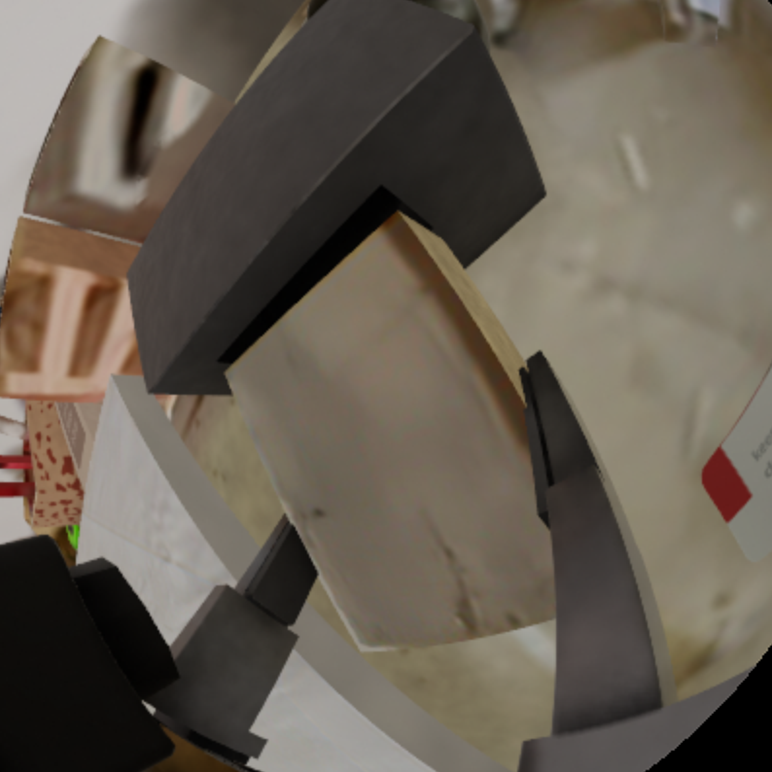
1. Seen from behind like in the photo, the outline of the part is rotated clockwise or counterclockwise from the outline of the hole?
counterclockwise

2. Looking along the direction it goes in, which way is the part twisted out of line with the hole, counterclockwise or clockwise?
It's twisted 2° counterclockwise out of line.

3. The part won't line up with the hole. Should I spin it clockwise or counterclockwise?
Spin it 2° clockwise.

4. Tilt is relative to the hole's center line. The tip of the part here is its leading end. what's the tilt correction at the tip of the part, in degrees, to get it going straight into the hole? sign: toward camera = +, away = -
-7°

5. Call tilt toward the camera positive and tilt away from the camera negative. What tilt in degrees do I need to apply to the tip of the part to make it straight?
-7°

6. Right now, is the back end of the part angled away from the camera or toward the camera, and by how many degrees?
Away from the camera, 7 degrees
